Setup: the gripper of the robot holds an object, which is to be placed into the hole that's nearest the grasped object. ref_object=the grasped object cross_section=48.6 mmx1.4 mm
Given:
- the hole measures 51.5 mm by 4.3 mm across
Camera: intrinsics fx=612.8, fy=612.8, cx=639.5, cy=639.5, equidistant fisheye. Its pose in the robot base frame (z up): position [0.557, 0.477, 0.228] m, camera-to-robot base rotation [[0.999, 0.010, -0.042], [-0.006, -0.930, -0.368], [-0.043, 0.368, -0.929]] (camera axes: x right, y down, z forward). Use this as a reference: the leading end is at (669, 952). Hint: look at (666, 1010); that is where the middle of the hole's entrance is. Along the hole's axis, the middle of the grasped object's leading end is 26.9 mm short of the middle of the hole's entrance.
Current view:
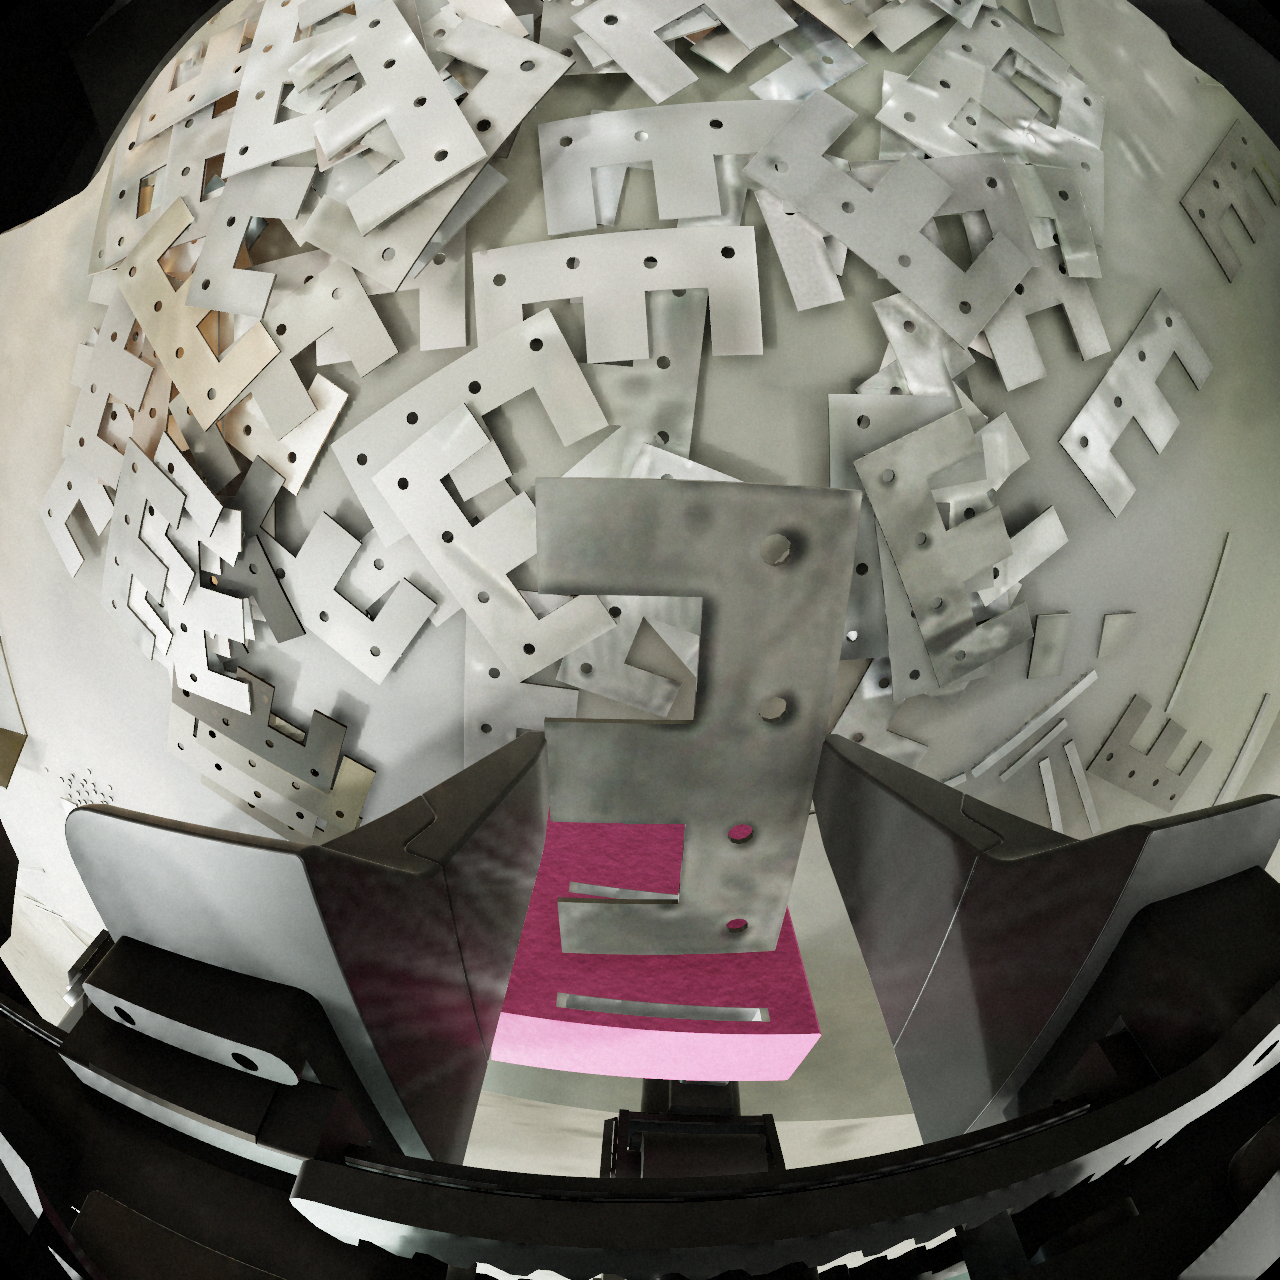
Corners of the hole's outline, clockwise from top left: (567, 994), (759, 1008), (761, 1021), (565, 1007)
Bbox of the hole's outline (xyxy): [565, 994, 761, 1021]
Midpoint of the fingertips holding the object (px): (675, 762)
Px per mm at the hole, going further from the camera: 3.0
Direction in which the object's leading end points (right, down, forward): [-0.02, 0.92, 0.39]
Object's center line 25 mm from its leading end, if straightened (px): (695, 877)
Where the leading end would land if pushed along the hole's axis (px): (647, 1013)
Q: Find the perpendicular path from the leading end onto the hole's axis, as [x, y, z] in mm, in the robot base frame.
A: [4.7, -0.9, -1.6]
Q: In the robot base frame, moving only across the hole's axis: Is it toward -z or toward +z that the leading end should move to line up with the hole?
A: -z
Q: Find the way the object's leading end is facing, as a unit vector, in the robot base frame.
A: [-0.03, -1.00, -0.03]
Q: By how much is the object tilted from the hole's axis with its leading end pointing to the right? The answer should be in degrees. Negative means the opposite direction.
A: 8
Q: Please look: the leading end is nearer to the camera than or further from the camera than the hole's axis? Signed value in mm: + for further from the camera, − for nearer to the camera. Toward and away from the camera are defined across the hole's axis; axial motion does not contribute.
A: -2.8
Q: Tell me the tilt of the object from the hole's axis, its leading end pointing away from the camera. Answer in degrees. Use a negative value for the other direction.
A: 4
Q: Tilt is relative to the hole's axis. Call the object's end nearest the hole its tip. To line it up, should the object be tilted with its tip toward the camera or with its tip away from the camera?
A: Tilt it 4° with its tip toward the camera.
